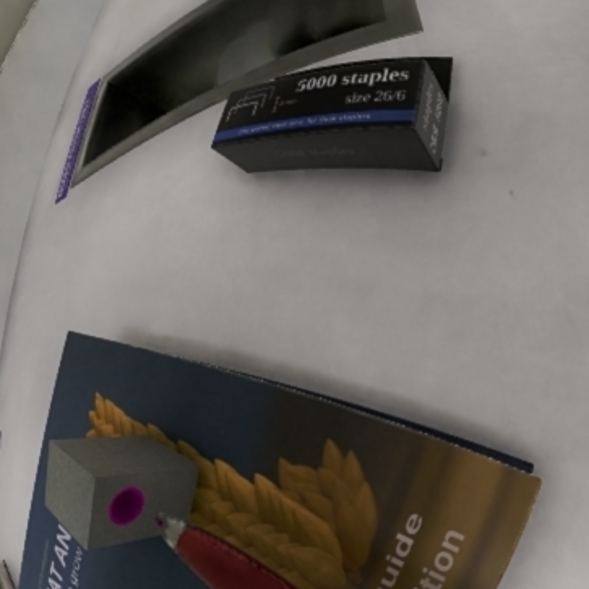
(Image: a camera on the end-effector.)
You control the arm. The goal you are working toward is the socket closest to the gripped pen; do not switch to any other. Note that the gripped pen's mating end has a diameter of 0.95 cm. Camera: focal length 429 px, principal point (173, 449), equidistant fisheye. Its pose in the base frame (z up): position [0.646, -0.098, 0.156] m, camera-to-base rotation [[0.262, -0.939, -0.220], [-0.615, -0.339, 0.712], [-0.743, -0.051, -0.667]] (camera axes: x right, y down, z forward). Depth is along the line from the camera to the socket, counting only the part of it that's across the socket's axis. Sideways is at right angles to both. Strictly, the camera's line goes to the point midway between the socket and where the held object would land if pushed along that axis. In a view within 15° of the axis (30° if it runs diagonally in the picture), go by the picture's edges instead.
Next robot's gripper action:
Tilt the gripped pen's back end 4° farther from the camera, pivoting on its leading end. Move the gripped pen 3.3 mm down in the image and 0.8 mm closer to the camera. Then slide it straight in.

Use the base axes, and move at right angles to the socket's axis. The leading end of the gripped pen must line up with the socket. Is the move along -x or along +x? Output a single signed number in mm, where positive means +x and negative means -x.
-2.4

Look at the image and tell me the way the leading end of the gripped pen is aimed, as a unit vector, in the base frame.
[-0.03, 1.00, -0.06]

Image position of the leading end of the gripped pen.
(159, 518)

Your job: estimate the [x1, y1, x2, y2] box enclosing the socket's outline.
[111, 490, 141, 522]

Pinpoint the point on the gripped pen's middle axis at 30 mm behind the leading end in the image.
(224, 567)

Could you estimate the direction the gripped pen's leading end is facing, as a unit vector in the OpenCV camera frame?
[-0.58, -0.31, 0.75]

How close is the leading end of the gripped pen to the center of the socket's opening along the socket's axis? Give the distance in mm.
13.4 mm

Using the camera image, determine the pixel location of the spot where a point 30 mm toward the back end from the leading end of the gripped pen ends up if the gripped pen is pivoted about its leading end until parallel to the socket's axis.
(228, 569)

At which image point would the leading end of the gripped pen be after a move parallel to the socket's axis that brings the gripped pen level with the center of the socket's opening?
(134, 499)
